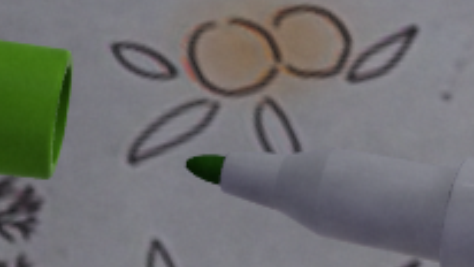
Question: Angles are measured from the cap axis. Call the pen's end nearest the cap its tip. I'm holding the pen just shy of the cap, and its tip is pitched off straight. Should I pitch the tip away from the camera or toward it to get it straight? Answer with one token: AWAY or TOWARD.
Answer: TOWARD
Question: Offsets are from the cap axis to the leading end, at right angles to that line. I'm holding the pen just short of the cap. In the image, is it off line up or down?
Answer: down
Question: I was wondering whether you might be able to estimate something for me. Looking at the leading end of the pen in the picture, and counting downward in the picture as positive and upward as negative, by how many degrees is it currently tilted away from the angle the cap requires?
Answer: -4°
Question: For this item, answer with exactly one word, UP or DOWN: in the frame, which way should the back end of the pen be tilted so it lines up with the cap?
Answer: UP
